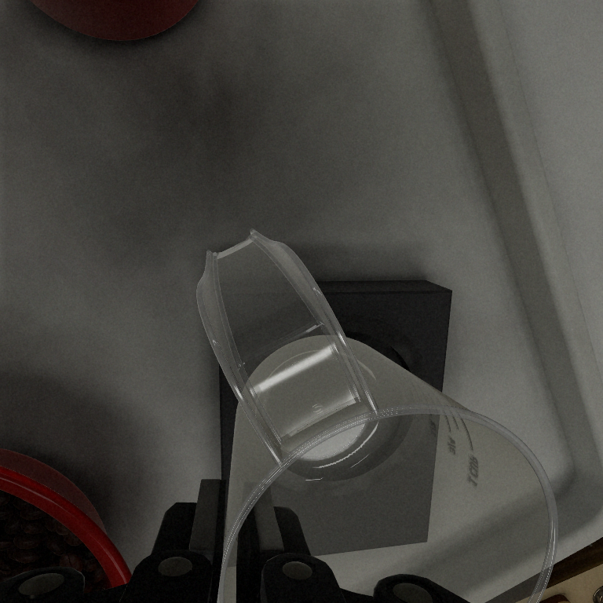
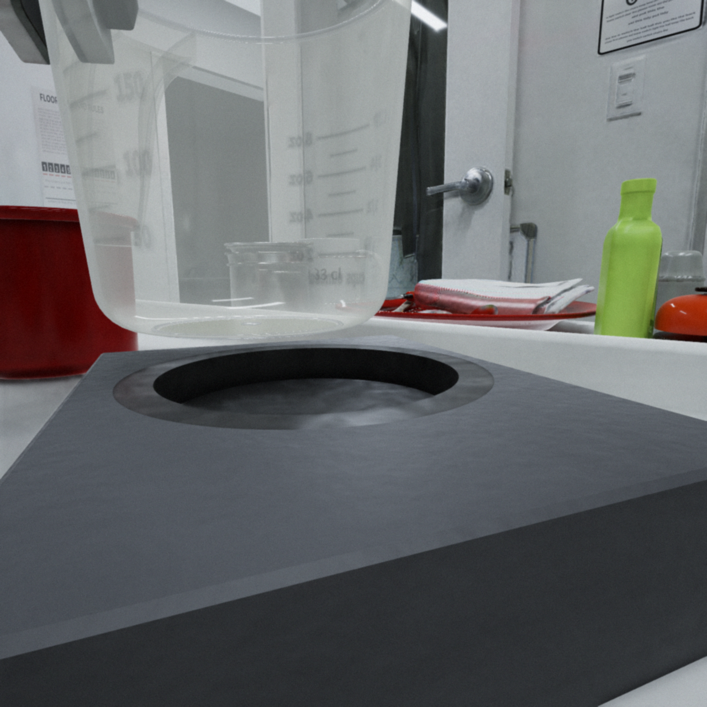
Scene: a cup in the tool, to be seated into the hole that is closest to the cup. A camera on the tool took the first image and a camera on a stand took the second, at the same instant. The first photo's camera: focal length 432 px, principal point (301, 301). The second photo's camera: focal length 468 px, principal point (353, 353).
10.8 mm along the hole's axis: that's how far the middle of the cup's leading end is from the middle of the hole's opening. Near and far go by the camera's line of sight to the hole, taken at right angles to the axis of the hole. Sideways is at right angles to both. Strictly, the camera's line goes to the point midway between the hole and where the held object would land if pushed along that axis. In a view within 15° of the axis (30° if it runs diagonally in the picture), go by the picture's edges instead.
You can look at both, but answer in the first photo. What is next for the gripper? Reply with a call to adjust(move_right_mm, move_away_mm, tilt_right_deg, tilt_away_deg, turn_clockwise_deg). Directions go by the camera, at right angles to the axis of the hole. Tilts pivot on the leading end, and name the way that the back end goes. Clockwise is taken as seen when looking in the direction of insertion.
adjust(8.3, 12.3, -1, 1, 0)
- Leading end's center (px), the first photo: (317, 407)
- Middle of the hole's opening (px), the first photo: (339, 409)
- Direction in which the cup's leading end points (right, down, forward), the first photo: [-0.18, -0.21, 0.96]
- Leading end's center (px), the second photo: (251, 327)
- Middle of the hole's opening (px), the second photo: (310, 371)
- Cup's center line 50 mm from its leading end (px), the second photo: (242, 115)
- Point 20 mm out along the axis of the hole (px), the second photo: (308, 290)
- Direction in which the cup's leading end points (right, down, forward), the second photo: [0.01, 0.99, 0.16]
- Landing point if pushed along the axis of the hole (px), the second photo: (253, 370)
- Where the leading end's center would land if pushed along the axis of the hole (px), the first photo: (311, 396)
